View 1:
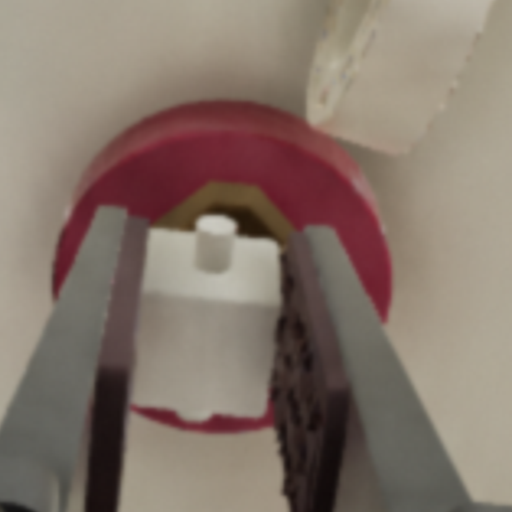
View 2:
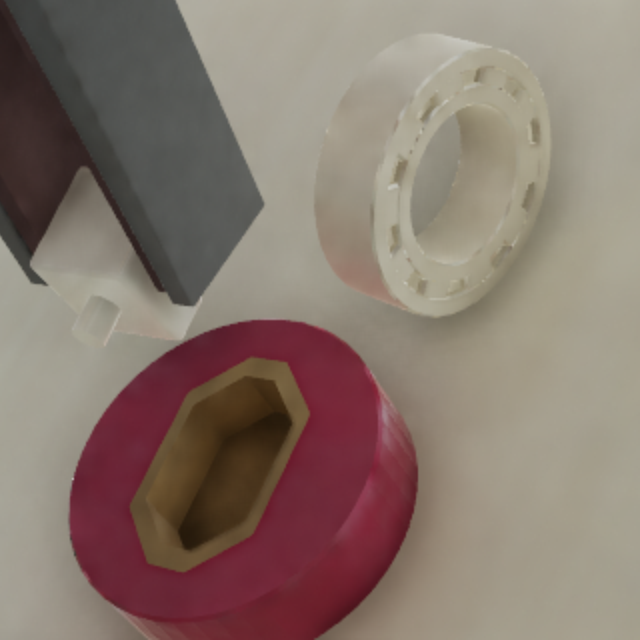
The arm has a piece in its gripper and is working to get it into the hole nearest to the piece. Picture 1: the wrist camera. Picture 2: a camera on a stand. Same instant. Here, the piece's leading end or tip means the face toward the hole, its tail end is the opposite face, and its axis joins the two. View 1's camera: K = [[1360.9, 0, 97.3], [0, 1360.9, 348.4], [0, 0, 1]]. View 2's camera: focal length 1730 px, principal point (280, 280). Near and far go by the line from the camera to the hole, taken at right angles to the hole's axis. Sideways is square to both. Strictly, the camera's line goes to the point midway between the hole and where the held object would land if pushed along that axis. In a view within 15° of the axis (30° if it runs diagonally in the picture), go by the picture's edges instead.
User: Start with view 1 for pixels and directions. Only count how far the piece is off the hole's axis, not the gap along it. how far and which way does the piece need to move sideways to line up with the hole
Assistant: 2.0 mm right

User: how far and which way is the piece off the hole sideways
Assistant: 2.0 mm left

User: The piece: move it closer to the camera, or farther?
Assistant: Farther

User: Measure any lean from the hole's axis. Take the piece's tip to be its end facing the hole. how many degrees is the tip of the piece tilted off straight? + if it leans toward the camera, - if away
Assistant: +3.5°
